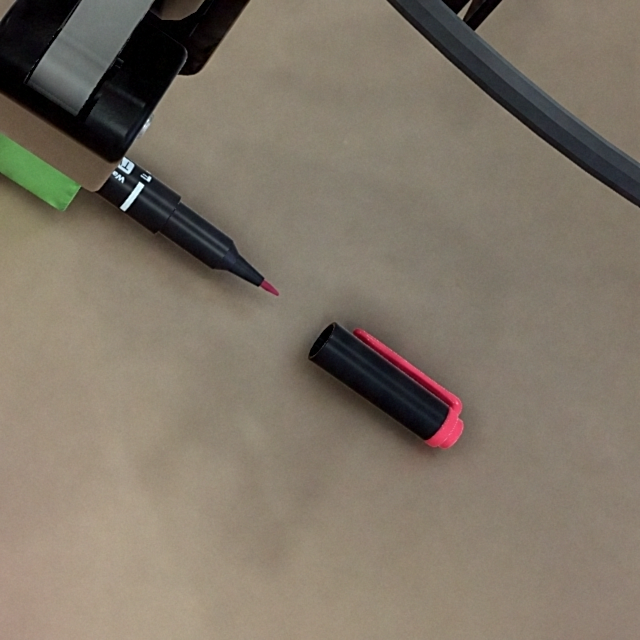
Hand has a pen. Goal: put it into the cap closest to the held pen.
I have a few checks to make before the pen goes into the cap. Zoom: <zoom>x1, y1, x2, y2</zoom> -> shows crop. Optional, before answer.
<zoom>160, 170, 390, 400</zoom>
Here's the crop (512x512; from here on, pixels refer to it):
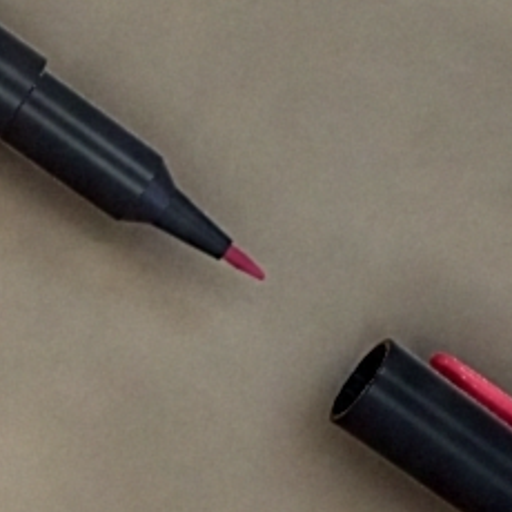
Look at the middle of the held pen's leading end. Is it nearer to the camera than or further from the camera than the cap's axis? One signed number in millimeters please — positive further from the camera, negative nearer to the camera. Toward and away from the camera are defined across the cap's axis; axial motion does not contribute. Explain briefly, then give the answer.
Leading end at [265, 278], cap at [359, 379]
Gap along the axis ≈ 13.9 mm
Pushed straight in, it lands at [371, 355]
Its miss has a component of 4.8 px further from the camera
Scale that way ≈ 2.09 px/mm
Offset = 4.8 / 2.09 = 2.3 mm
So: 2.3
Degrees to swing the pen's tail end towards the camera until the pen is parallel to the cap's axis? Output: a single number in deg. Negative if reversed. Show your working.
If it were straight, the pen would be seen about 80° from end-on
It's seen about 79° from end-on
Its tail end leans 80 - 79 = 1° nearer to the camera, so its leading end points further from the camera
So: -1
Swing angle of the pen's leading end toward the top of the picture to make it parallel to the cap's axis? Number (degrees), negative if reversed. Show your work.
Leading end at [265, 278]
30 mm back along its center line: [30, 110]
If it were straight, that would be at [30, 108]
The difference has a component of 1.6 px toward the bottom of the picture
At about 9.81 px/mm, that's 1.6 / 9.81 = 0.2 mm
Its tail end leans asin(0.2 / 30) = 0° that way
So: 0
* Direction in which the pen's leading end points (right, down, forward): [0.79, 0.57, 0.22]
